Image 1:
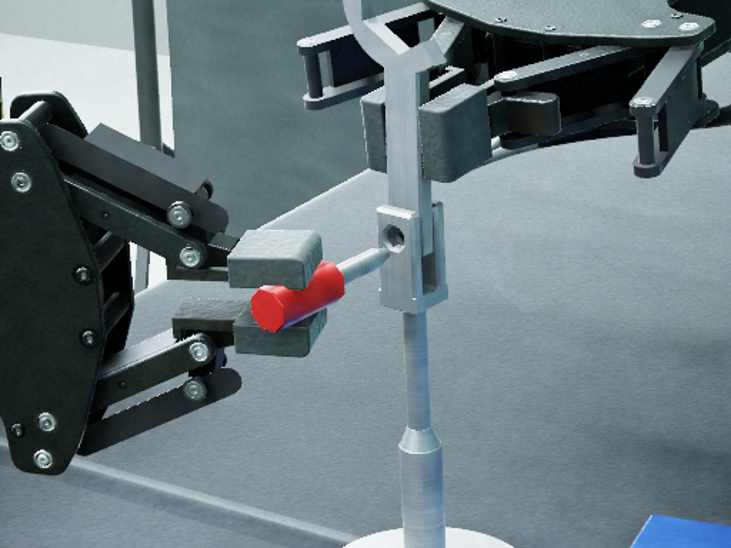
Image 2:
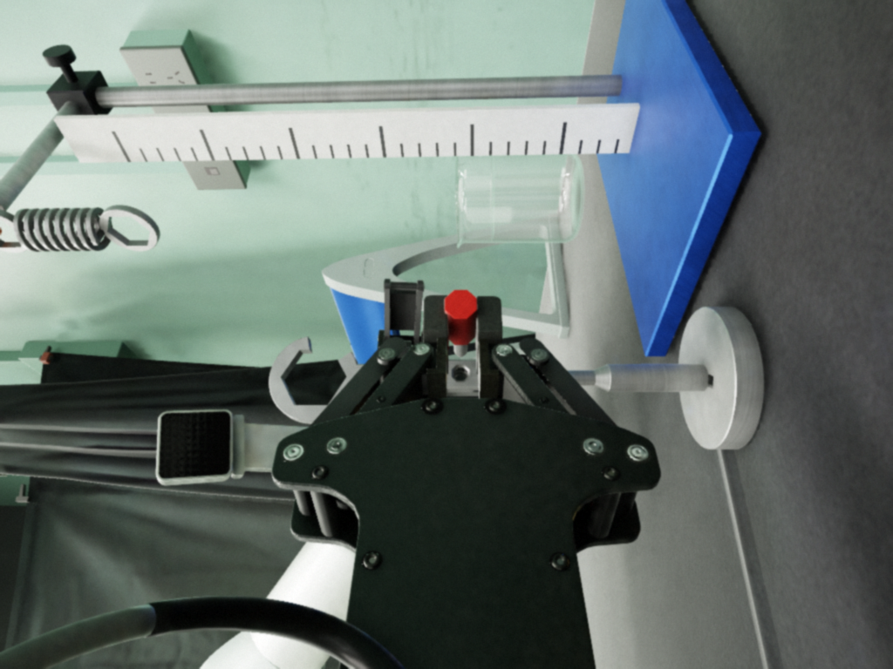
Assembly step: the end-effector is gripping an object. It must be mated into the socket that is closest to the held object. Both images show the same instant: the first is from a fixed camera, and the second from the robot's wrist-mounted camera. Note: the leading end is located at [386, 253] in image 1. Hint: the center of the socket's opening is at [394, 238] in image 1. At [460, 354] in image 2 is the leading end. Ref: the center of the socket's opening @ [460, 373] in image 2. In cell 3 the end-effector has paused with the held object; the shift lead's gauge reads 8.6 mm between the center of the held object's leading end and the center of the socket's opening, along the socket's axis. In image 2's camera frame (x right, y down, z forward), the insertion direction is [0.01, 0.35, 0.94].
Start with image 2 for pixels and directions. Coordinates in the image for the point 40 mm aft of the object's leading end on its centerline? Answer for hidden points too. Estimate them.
[460, 308]
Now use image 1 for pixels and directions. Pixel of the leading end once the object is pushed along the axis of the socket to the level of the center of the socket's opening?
[409, 242]
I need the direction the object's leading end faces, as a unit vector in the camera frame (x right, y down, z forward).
[0.63, -0.31, 0.72]
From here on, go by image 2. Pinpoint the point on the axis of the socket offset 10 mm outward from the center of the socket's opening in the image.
[460, 365]
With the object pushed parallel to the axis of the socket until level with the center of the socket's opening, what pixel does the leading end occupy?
[460, 361]
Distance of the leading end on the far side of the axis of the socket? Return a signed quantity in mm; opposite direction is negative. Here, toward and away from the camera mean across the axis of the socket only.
4.9
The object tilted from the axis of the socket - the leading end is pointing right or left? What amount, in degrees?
right, 1 degree
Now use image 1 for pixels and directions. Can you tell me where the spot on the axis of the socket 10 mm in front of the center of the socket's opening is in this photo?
[367, 250]
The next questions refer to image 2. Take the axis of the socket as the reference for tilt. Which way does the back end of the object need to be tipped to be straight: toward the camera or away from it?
The back end needs to be tipped toward the camera.
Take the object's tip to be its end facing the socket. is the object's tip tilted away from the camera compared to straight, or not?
no
